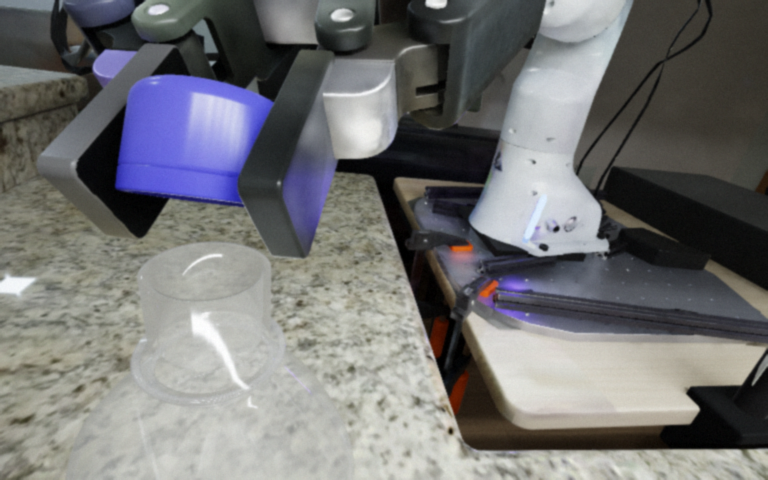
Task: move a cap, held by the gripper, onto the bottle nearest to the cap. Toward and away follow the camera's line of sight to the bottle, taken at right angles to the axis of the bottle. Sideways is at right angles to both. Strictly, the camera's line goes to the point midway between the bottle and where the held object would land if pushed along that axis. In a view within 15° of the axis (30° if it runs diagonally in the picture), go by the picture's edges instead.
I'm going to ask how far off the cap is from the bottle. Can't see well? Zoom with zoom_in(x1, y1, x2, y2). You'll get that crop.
zoom_in(90, 80, 410, 400)
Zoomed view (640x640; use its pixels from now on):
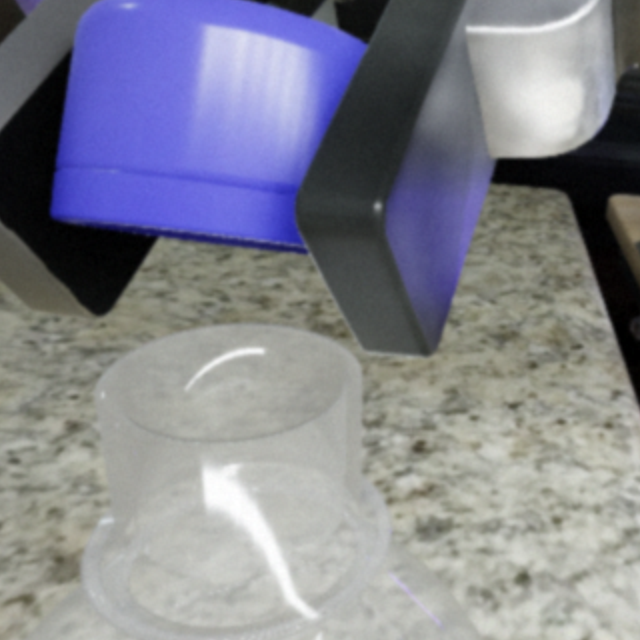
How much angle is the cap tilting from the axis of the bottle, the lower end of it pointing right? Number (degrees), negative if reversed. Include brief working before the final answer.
Lower end at (233, 242)
10 mm back along its center line: (244, 140)
If it were straight, that would be at (227, 141)
The difference has a component of 17.5 px right
At about 11.52 px/mm, that's 17.5 / 11.52 = 1.5 mm
Its rear end leans asin(1.5 / 10) = 9° that way, so its lower end points left
So: -9
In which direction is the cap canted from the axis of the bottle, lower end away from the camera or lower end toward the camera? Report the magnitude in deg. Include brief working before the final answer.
If it were straight, the cap would be seen about 68° from end-on
It's seen about 92° from end-on
Its rear end leans 92 - 68 = 24° away from the camera, so its lower end points toward the camera
So: toward, 24 degrees
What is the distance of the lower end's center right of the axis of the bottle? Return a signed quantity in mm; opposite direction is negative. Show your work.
Lower end at (233, 242), bottle at (236, 378)
Gap along the axis ≈ 14.5 mm
Pushed straight on, it lands at (241, 370)
Its miss has a component of 5.7 px right
Scale that way ≈ 10.45 px/mm
Offset = 5.7 / 10.45 = 0.5 mm
So: +0.5
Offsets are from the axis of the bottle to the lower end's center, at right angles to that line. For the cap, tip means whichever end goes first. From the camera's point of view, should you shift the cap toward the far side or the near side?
The near side
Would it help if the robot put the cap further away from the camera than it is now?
No
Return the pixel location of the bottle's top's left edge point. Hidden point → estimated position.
(93, 390)
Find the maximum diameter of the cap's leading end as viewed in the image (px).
342 px
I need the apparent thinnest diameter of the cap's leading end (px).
9 px
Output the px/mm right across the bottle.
10.6
